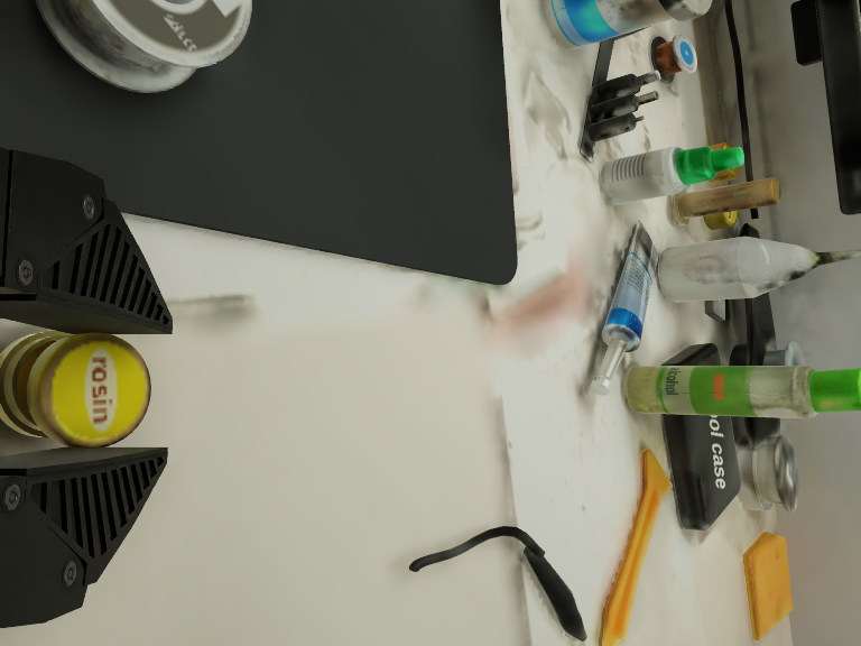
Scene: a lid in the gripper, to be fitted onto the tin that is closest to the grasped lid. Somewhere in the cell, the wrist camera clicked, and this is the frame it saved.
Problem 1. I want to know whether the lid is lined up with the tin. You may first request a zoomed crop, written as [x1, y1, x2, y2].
[0, 300, 190, 490]
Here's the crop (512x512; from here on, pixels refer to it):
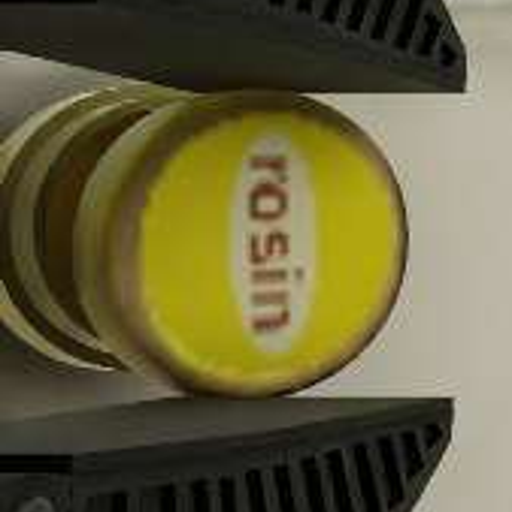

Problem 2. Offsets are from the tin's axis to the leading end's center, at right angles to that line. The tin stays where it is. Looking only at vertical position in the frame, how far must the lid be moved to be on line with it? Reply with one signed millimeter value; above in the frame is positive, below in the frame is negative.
+2.2 mm

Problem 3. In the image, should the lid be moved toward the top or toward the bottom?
Top

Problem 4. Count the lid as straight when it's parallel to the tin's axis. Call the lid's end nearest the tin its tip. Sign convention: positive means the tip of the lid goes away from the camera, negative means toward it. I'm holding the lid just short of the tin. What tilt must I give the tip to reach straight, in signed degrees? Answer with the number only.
3.4

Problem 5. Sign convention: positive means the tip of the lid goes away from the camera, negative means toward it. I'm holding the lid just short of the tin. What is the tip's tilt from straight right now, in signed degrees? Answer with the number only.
-3.4

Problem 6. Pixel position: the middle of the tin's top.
(174, 225)

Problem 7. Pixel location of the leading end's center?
(231, 243)

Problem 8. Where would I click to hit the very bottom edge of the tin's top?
(179, 356)

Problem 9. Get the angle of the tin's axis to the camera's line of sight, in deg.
21.6°

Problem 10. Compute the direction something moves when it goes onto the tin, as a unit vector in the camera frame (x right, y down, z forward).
[-0.73, 0.08, 0.68]

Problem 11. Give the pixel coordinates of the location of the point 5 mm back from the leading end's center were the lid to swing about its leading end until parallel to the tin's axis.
(253, 242)

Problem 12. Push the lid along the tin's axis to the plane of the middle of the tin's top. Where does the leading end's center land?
(177, 246)

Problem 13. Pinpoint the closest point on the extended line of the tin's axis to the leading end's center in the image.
(228, 221)
